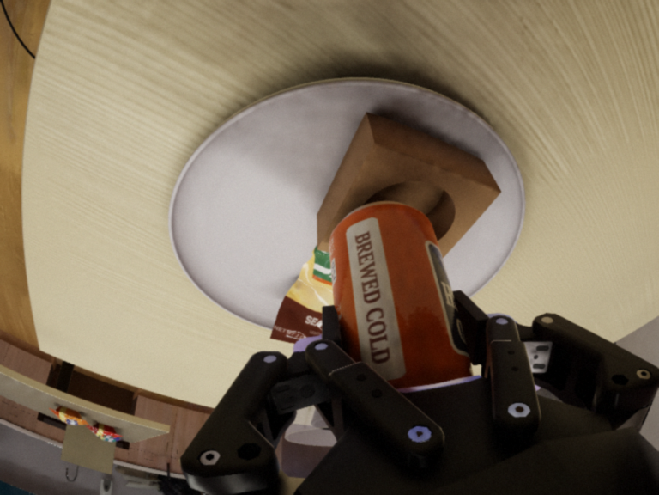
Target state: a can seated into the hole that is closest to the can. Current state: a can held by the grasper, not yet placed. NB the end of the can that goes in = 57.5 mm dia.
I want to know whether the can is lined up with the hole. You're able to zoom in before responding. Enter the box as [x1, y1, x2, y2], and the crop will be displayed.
[200, 110, 540, 450]
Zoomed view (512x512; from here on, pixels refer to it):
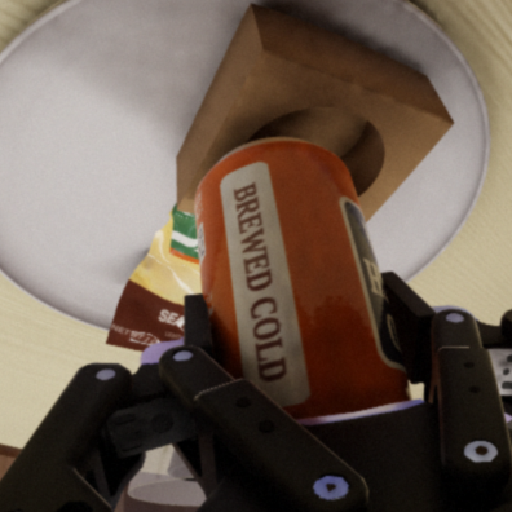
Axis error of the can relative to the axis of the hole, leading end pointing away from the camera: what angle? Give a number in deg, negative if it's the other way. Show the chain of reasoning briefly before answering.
If it were straight, the can would be seen about 47° from end-on
It's seen about 51° from end-on
Its tail end leans 51 - 47 = 4° farther from the camera, so its leading end points closer to the camera
Answer: -4
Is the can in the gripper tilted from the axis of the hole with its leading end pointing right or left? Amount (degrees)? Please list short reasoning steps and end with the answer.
Leading end at (270, 179)
50 mm back along its center line: (293, 300)
If it were straight, that would be at (289, 296)
The difference has a component of 3.3 px right
At about 3.18 px/mm, that's 3.3 / 3.18 = 1.0 mm
Its tail end leans asin(1.0 / 50) = 1° that way, so its leading end points left
Answer: left, 1 degree
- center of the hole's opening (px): (311, 167)
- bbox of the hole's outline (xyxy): [235, 107, 384, 216]
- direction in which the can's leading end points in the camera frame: [-0.07, -0.80, 0.60]
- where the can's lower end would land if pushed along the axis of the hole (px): (268, 170)
